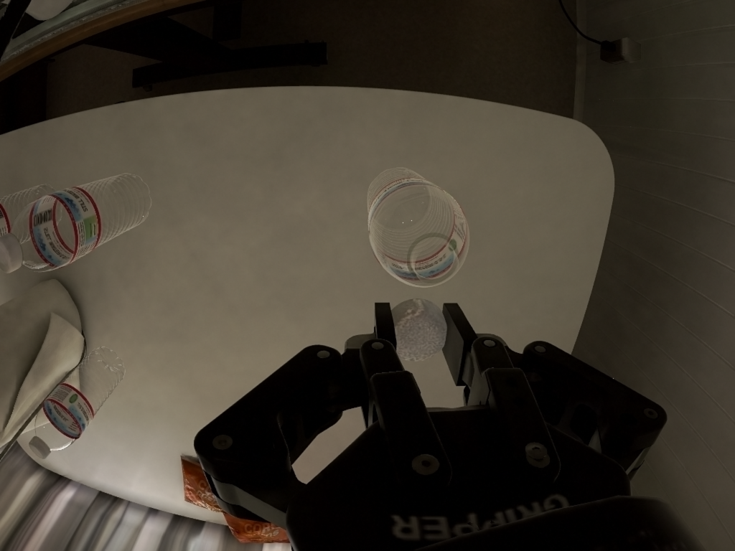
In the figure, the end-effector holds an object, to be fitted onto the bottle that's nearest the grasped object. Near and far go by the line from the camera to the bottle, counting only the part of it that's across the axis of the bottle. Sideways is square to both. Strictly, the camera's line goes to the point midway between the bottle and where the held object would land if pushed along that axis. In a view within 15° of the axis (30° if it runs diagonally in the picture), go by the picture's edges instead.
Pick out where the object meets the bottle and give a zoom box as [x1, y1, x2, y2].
[310, 230, 510, 430]
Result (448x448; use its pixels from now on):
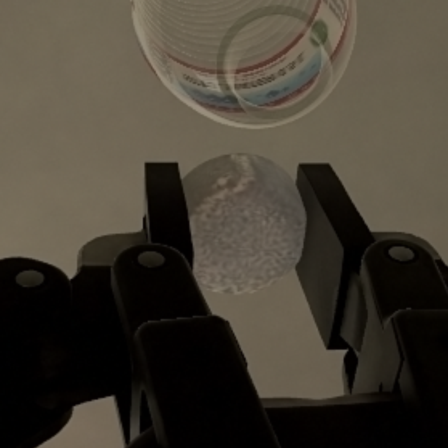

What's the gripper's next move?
Move the object 20.3 mm to the right and 16.6 mm toward the viewer. Then push it straight on.
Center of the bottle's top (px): [284, 80]
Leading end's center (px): [234, 212]
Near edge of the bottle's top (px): [267, 34]
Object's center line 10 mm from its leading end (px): [241, 237]
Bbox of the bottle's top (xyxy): [233, 31, 333, 126]
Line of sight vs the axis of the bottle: 24°
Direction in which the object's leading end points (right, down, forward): [-0.02, -0.39, 0.92]
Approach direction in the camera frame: [-0.02, -0.38, 0.92]
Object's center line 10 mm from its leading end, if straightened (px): [241, 237]
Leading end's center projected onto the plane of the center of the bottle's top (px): [224, 175]
